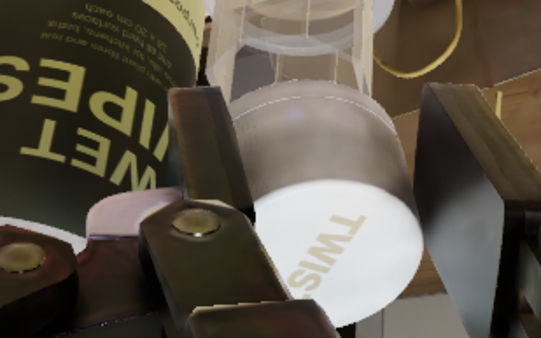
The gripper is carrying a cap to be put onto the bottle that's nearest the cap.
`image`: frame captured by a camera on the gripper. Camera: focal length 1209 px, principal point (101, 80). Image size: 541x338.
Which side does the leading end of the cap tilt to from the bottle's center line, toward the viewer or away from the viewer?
away
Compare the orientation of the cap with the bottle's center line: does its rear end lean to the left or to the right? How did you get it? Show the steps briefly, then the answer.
Leading end at (293, 163)
20 mm back along its center line: (317, 252)
If it were straight, that would be at (285, 276)
The difference has a component of 29.9 px to the right
At about 7.15 px/mm, that's 29.9 / 7.15 = 4.2 mm
Its rear end leans asin(4.2 / 20) = 12° that way, so its leading end points to the left
Answer: right
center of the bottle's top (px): (288, 87)
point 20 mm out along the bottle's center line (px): (280, 190)
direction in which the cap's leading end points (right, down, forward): [-0.04, -0.57, 0.82]
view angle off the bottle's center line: 51°
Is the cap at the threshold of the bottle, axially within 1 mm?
no
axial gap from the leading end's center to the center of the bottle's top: 14.3 mm
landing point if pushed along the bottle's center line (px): (299, 90)
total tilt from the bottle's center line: 20°
